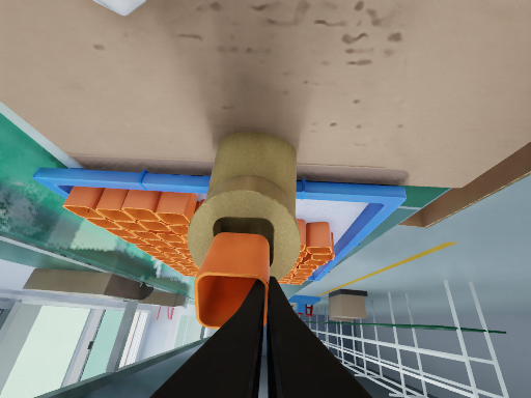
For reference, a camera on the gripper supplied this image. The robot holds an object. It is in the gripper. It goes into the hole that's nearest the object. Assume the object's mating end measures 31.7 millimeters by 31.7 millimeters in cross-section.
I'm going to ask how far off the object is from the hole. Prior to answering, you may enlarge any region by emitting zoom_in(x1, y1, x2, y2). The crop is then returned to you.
zoom_in(190, 180, 320, 310)
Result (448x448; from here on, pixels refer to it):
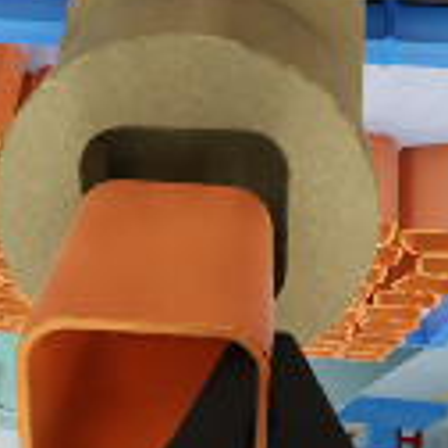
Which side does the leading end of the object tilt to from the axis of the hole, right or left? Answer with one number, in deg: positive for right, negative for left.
-0.5
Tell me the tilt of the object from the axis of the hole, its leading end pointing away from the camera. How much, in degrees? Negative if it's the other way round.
-0.8
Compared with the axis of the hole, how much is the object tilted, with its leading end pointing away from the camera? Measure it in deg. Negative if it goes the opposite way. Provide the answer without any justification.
-0.8
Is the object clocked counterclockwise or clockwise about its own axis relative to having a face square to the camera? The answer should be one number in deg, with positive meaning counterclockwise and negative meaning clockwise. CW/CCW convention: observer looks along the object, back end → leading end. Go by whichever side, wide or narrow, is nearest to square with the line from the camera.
8.3
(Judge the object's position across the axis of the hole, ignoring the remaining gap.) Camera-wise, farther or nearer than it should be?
Farther
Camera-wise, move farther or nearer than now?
Nearer
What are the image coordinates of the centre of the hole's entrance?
[185, 222]
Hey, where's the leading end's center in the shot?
[175, 262]
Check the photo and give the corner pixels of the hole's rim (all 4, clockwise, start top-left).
[76, 125], [291, 131], [284, 312], [87, 306]
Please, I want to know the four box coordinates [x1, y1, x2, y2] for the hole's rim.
[76, 125, 291, 312]
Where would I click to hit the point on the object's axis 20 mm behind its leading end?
[158, 344]
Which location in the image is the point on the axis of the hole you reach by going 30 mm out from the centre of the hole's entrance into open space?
[160, 340]
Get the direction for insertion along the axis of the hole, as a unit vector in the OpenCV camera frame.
[0.02, -0.34, 0.94]
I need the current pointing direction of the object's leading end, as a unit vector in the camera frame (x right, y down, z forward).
[0.02, -0.36, 0.93]
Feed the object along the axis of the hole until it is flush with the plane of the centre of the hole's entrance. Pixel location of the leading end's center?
[177, 248]
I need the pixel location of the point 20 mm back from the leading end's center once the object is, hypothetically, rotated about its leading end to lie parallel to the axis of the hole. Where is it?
[157, 342]
